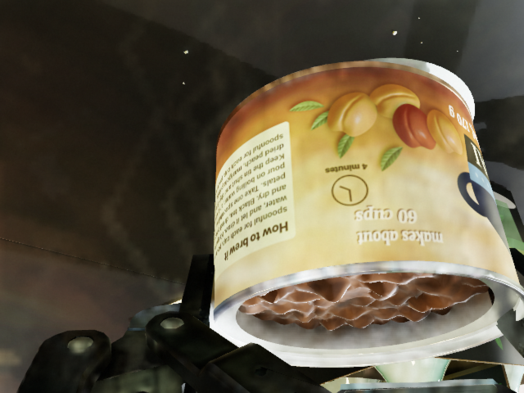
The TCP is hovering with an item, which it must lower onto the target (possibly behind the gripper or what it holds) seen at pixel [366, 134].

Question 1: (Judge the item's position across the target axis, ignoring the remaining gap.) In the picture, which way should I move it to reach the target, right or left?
right
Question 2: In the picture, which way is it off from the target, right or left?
left
